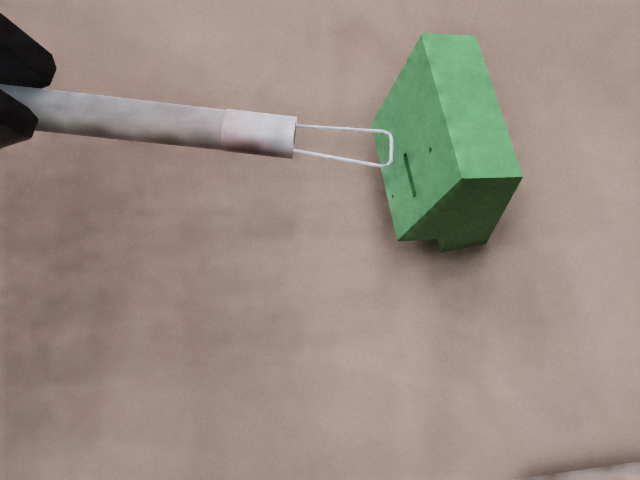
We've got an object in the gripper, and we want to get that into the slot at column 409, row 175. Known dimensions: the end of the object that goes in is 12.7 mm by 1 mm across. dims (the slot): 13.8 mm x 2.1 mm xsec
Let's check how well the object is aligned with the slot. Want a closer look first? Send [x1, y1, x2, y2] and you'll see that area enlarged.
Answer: [200, 40, 430, 270]
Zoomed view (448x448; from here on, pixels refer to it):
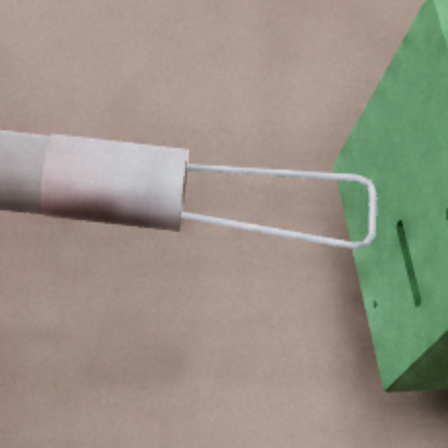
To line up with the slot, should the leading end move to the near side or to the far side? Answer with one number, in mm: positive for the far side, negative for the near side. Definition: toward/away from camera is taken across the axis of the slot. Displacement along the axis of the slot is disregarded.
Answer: -6.6
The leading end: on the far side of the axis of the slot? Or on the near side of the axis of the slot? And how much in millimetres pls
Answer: 6.6 mm to the far side
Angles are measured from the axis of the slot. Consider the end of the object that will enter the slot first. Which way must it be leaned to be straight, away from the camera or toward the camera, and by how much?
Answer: Away from the camera, 15°
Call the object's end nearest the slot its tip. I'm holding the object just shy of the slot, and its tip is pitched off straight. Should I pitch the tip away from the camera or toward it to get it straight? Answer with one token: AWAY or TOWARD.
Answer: AWAY
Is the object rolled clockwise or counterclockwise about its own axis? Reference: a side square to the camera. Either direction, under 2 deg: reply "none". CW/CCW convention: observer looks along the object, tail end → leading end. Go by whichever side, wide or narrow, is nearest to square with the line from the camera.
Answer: Counterclockwise
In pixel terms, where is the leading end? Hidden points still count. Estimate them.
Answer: (376,213)
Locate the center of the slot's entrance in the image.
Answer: (408,263)
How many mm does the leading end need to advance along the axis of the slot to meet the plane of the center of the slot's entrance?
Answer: 2.0 mm
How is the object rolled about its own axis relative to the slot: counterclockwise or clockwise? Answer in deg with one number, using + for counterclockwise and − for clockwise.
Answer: -1
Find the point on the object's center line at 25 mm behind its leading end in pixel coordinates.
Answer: (208,195)
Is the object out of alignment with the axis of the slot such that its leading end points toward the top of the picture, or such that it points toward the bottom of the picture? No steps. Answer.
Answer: Down
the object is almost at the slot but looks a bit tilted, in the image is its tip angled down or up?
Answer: its tip is angled down.
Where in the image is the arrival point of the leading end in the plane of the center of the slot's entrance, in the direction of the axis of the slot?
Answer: (388,213)
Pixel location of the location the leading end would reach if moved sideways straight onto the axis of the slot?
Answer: (395,263)
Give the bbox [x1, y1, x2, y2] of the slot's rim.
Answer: [395, 217, 422, 309]
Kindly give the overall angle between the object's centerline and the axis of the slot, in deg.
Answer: 17
